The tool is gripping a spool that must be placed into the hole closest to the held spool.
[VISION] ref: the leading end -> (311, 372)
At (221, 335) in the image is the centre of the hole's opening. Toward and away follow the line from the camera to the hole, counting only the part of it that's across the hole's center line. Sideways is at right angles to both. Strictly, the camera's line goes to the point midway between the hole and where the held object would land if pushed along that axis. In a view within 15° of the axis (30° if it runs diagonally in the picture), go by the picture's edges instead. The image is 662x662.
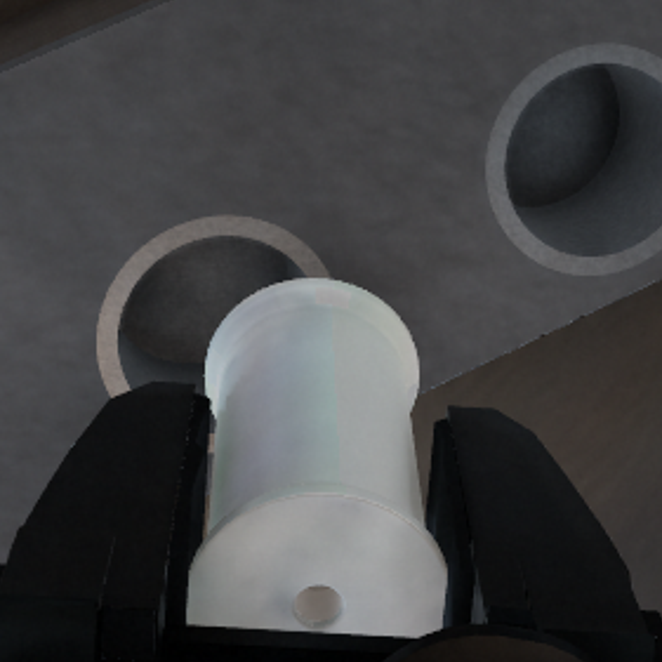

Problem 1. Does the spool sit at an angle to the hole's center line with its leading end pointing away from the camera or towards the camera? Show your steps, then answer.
Leading end at (311, 372)
30 mm back along its center line: (315, 505)
If it were straight, that would be at (362, 465)
The difference has a component of 17.8 px away from the camera
At about 7.56 px/mm, that's 17.8 / 7.56 = 2.4 mm
Its rear end leans asin(2.4 / 30) = 5° that way, so its leading end points towards the camera
Answer: Towards
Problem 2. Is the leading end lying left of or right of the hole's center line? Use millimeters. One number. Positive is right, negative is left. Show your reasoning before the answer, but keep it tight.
Leading end at (311, 372), hole at (221, 335)
Gap along the axis ≈ 18.7 mm
Pushed straight in, it lands at (286, 325)
Its miss has a component of 63.4 px right
Scale that way ≈ 6.72 px/mm
Offset = 63.4 / 6.72 = 9.4 mm
Answer: 9.4
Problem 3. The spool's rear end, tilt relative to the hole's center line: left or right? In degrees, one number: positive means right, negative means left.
-14
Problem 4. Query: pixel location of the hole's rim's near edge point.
(178, 246)
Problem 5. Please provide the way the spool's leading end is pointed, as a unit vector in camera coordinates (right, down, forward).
[-0.03, -0.32, 0.95]
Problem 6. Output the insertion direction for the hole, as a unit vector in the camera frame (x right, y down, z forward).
[-0.21, -0.15, 0.96]
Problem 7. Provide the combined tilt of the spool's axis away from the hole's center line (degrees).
14 deg
